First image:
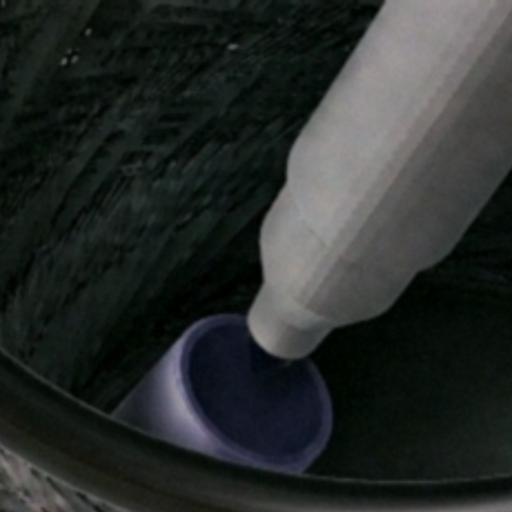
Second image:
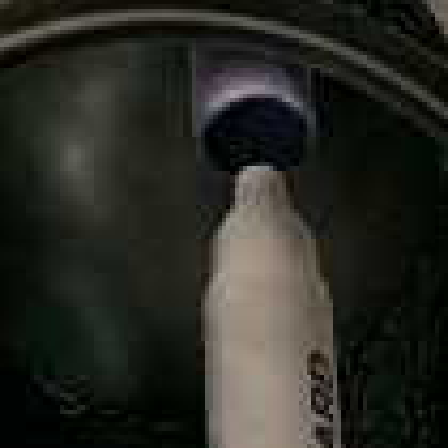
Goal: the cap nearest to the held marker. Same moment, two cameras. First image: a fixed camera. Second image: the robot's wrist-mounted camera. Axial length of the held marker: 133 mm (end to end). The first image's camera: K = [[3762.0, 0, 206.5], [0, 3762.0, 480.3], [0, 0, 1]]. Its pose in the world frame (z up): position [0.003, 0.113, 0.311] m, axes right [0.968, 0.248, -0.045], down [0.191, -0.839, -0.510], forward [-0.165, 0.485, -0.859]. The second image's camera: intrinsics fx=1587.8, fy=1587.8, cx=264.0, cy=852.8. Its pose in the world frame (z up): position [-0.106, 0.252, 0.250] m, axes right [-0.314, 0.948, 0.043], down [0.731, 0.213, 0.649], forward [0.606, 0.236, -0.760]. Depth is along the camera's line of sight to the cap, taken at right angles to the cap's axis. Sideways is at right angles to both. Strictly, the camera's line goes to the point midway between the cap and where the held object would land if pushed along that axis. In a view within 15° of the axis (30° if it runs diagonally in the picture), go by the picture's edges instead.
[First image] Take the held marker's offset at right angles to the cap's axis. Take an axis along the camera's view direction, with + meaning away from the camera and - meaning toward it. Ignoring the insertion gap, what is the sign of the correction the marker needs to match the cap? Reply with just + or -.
+
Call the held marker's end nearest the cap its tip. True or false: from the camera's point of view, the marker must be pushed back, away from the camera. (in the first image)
True
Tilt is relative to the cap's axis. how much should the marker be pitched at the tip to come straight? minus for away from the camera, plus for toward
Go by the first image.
+6.5°
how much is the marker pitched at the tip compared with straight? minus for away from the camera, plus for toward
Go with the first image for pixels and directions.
-6.5°
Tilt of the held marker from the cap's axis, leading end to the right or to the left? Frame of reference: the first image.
right
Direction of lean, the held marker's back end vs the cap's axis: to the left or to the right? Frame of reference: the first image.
left
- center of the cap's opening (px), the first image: [255, 389]
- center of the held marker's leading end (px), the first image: [257, 364]
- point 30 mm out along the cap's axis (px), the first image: [438, 200]
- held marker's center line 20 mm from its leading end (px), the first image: [345, 236]
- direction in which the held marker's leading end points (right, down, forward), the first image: [-0.35, 0.50, 0.79]
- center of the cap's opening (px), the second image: [255, 141]
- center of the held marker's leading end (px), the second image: [257, 152]
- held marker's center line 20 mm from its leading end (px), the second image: [264, 267]
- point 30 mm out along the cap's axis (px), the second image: [270, 338]
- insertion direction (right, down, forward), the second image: [-0.06, -0.95, 0.30]
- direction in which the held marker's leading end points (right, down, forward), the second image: [-0.04, -0.90, 0.44]
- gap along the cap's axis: 3 mm
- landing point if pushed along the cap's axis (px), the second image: [256, 130]
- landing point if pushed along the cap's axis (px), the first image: [237, 385]
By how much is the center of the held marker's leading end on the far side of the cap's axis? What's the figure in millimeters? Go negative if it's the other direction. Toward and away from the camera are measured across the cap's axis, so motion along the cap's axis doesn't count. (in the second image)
-2
